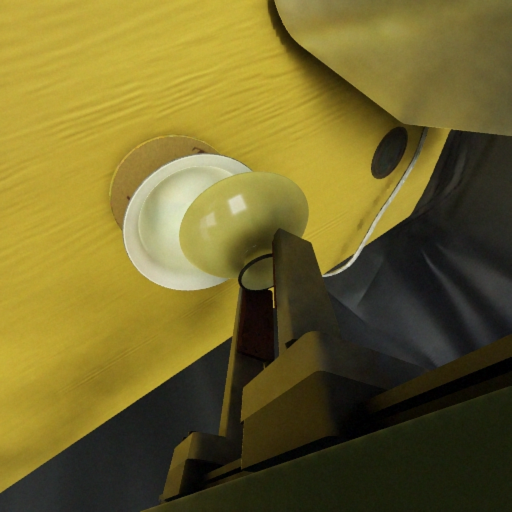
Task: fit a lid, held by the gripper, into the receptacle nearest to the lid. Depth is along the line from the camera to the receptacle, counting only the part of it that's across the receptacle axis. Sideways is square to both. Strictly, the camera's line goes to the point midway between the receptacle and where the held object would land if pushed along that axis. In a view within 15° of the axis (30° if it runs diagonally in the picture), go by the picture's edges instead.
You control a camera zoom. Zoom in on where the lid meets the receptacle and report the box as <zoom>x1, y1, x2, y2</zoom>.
<zoom>70, 110, 370, 410</zoom>
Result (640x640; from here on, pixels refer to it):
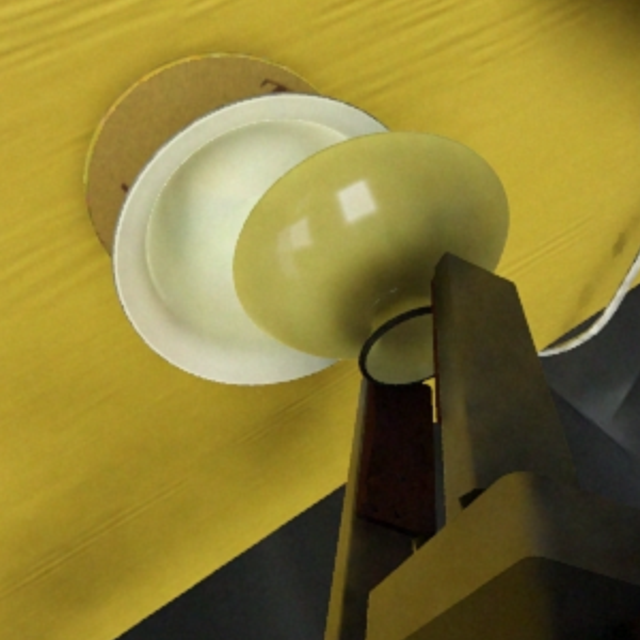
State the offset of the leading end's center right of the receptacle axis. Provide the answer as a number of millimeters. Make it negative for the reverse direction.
+18
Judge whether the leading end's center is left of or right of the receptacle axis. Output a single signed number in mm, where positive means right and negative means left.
+18
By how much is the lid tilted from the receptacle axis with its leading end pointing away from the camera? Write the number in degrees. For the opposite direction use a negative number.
-4
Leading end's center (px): (379, 262)
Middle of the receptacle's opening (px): (294, 262)
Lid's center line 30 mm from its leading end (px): (416, 347)
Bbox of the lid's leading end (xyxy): [232, 128, 506, 352]
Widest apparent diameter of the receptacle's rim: 312 px
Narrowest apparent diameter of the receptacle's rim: 266 px
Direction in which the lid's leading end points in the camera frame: [-0.31, -0.72, 0.62]
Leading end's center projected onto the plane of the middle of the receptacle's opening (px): (350, 233)
